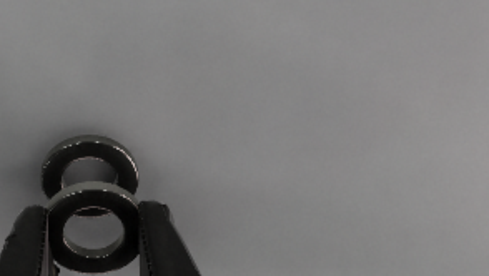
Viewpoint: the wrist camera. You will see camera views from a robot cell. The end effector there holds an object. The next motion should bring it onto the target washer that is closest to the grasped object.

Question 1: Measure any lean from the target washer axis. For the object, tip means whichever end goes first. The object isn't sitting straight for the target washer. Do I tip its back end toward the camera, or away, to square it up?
Away
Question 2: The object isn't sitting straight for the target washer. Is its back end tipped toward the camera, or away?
Toward
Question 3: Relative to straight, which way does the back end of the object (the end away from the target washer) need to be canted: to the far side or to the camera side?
Far side
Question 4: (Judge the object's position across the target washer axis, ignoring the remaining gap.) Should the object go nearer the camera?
Yes
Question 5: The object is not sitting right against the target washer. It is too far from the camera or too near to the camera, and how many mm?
Too far from the camera, by 2.0 mm.
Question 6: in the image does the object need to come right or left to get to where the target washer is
left
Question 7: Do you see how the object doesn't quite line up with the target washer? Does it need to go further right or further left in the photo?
It needs to go further left.
